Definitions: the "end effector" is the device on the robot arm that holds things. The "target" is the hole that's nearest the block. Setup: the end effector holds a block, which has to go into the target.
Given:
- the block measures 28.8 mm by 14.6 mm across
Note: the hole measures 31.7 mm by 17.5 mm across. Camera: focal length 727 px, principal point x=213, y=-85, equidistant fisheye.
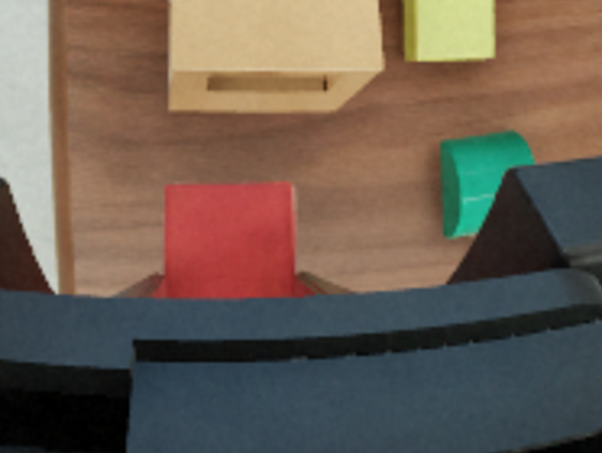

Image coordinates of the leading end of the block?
x=231, y=184

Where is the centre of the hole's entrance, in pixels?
x=272, y=84

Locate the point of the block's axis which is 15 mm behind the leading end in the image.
x=232, y=249

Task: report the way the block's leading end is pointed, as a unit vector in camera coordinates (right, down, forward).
[-0.01, -0.91, 0.42]

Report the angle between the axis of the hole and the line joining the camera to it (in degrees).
77

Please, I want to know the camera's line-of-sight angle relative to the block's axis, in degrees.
86

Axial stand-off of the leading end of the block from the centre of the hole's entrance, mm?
25.0 mm

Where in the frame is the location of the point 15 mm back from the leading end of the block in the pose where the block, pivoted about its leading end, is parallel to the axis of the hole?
x=231, y=249

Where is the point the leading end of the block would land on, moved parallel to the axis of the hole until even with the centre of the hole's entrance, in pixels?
x=230, y=80

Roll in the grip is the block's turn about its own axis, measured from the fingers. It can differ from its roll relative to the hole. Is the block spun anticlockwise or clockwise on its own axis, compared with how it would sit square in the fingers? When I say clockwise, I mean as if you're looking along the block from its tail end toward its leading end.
anticlockwise

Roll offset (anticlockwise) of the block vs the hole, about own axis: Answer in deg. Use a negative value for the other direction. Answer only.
+13

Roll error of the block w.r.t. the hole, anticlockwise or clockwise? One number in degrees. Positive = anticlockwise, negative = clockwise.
+13

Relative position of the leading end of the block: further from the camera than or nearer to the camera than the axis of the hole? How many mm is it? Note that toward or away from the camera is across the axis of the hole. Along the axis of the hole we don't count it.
Hard to tell from this view: somewhere between 10.0 mm nearer and 5.0 mm further. A closer look or another angle would help.

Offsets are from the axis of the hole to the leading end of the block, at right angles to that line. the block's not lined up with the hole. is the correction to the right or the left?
to the right

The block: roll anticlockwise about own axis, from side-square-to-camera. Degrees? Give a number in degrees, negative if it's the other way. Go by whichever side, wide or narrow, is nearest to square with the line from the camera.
+7

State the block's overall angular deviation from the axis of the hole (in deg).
2
